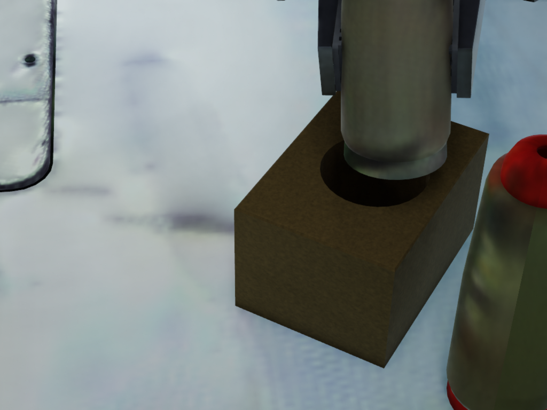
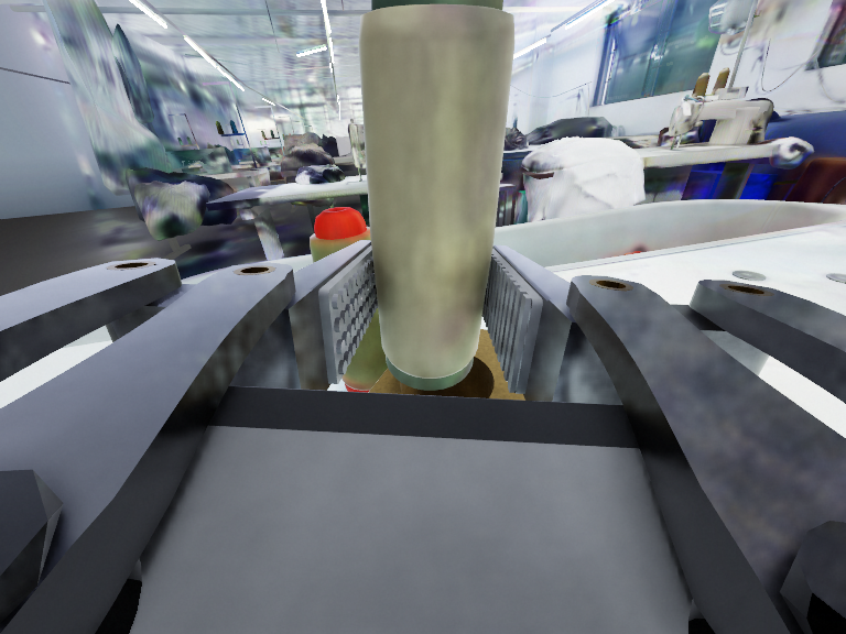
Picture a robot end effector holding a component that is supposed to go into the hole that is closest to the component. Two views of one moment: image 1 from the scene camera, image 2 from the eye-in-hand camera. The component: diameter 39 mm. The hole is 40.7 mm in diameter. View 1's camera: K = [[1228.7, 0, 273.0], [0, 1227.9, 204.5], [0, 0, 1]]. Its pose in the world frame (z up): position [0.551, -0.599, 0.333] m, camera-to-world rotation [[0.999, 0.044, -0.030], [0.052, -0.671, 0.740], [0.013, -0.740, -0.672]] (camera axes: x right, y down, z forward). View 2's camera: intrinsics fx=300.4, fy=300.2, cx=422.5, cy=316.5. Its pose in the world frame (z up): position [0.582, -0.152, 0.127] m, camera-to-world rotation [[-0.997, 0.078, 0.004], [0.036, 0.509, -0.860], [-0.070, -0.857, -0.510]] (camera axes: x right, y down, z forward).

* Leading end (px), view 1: [395, 153]
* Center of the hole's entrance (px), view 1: [374, 169]
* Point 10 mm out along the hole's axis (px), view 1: [376, 149]
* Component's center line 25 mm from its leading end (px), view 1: [396, 91]
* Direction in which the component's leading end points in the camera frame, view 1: [0.04, 0.84, 0.53]
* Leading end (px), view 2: [429, 354]
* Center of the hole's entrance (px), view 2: [446, 378]
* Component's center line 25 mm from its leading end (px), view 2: [430, 308]
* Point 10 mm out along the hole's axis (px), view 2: [445, 360]
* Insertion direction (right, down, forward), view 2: [0.07, 0.86, 0.51]
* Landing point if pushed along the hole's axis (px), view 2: [430, 374]
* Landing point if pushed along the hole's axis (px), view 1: [392, 177]
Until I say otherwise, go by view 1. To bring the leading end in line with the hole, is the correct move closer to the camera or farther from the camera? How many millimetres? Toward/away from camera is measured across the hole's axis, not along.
3.1 mm farther
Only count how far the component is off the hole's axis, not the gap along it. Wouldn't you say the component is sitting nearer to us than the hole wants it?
Yes
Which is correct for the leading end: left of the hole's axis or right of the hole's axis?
Right
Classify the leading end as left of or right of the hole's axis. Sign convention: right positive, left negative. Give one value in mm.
6.8
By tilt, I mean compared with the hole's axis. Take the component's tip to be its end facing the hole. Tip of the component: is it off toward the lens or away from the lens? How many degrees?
Toward the lens, 9°
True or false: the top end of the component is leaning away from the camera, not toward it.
True
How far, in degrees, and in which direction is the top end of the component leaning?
4° to the left
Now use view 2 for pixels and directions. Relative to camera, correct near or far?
Near
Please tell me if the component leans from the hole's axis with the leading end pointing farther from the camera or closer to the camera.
Farther
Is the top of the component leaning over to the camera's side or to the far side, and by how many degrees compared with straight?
To the camera's side, 10 degrees.
